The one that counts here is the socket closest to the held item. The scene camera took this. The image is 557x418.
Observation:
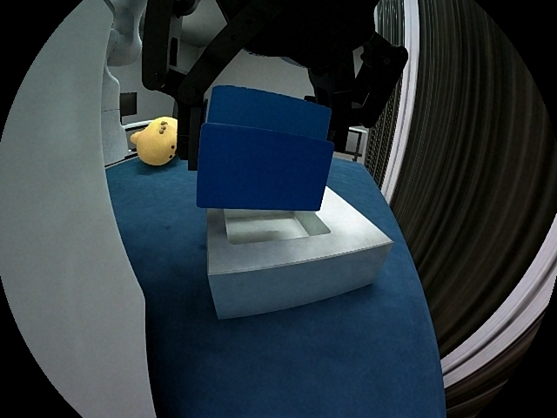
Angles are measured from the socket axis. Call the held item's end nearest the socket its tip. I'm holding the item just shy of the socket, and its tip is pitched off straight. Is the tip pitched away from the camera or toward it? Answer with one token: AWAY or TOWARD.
TOWARD

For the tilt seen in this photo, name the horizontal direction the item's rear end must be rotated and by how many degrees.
Left, 4.5°

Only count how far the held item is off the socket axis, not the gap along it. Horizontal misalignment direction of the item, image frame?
left

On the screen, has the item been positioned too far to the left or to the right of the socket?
It has been positioned too far to the left.

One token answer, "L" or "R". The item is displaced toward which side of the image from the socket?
L

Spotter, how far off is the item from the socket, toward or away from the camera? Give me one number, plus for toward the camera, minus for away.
+11.7 mm
